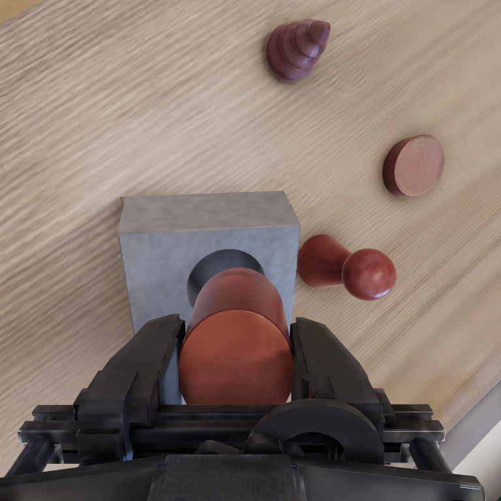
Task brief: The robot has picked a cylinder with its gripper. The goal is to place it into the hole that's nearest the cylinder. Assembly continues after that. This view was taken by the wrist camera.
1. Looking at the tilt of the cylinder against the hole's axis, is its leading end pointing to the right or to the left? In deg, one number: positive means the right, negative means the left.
5

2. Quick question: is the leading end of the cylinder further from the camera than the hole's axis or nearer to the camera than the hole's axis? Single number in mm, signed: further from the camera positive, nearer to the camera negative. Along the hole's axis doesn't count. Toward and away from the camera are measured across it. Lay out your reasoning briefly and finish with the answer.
Leading end at (239, 317), hole at (226, 288)
Gap along the axis ≈ 30.9 mm
Pushed straight in, it lands at (231, 273)
Its miss has a component of 14.4 px nearer to the camera
Scale that way ≈ 1.78 px/mm
Offset = 14.4 / 1.78 = 8.1 mm
=> -8.1

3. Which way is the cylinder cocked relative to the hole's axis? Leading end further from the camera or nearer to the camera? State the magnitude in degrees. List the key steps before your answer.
If it were straight, the cylinder would be seen about 41° from end-on
It's seen about 24° from end-on
Its rear end leans 41 - 24 = 17° nearer to the camera, so its leading end points further from the camera
=> further, 17°

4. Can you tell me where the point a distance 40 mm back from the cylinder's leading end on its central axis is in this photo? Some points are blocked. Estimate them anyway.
(238, 372)

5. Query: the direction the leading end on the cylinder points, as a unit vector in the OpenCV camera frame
[-0.02, -0.26, 0.97]

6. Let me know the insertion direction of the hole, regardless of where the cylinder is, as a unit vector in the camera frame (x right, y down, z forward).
[-0.14, -0.52, 0.84]
